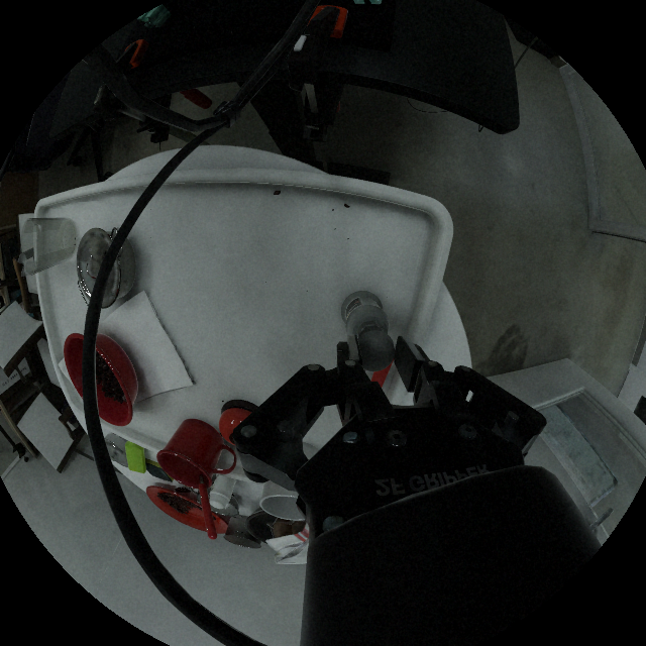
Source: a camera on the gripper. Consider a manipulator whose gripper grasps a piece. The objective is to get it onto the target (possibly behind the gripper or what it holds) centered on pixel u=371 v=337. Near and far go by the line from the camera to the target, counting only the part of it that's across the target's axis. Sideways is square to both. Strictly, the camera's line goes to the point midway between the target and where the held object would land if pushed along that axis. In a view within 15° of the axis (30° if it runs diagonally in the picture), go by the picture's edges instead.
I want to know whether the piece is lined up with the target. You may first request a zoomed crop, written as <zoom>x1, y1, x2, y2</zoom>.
<zoom>320, 300, 430, 410</zoom>
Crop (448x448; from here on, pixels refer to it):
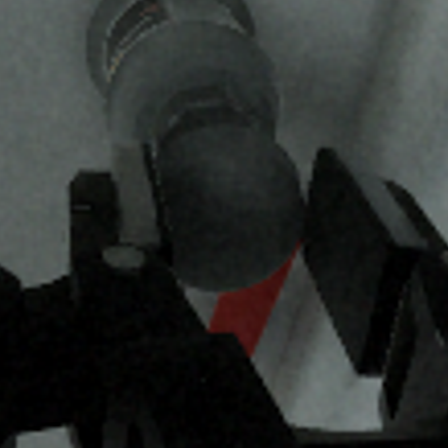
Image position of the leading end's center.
(219, 202)
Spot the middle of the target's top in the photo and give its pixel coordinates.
(211, 152)
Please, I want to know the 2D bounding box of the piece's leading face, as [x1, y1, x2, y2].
[135, 125, 300, 274]
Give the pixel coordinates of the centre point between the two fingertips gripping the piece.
(227, 198)
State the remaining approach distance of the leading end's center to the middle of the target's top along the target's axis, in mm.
23.5 mm
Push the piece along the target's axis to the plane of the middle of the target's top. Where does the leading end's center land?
(200, 148)
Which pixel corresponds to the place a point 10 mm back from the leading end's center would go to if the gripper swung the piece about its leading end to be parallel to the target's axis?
(228, 229)
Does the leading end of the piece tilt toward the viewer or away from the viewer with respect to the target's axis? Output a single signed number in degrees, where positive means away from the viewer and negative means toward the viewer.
-1
